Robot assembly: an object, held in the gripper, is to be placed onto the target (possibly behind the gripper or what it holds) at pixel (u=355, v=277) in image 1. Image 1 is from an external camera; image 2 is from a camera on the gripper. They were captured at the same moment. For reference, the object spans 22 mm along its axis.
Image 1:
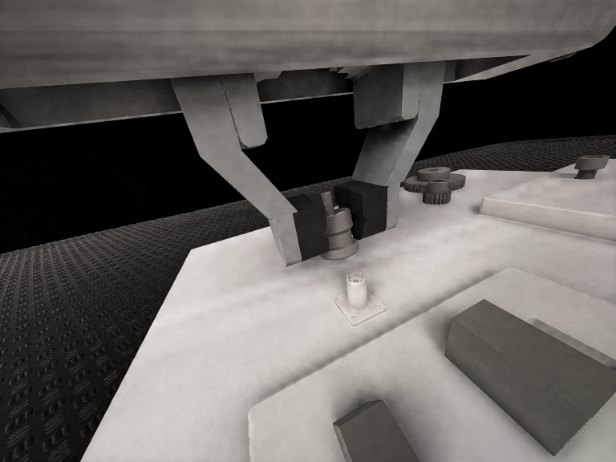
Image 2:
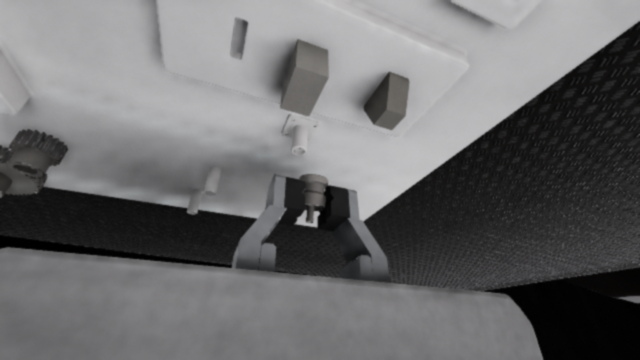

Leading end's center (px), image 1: [339, 252]
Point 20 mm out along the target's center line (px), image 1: [352, 236]
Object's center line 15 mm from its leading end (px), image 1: [330, 212]
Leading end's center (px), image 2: [313, 178]
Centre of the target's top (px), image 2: [299, 151]
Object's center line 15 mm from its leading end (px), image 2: [310, 208]
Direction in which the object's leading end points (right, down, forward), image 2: [0.09, -0.94, 0.33]
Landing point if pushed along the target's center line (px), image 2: [314, 151]
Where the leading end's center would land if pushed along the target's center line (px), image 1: [343, 287]

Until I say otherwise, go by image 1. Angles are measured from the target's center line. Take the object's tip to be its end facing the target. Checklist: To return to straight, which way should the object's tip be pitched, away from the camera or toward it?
The tip should be pitched 11° away from the camera.

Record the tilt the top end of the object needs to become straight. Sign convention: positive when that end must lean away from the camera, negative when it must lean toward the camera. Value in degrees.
-11°

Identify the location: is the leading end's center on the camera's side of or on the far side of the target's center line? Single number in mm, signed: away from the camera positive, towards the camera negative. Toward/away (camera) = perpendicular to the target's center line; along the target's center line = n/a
-6.1

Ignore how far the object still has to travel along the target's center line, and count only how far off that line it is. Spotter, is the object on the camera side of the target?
Yes

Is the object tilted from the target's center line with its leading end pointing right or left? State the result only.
Right

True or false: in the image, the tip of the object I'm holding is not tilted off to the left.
True

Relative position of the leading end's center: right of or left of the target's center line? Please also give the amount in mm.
5.4 mm left

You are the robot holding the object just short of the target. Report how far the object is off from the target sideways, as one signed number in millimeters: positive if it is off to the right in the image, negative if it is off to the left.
-5.4 mm

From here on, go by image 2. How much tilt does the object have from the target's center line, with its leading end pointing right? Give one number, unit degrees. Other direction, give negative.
4

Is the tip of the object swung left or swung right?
It's swung right.
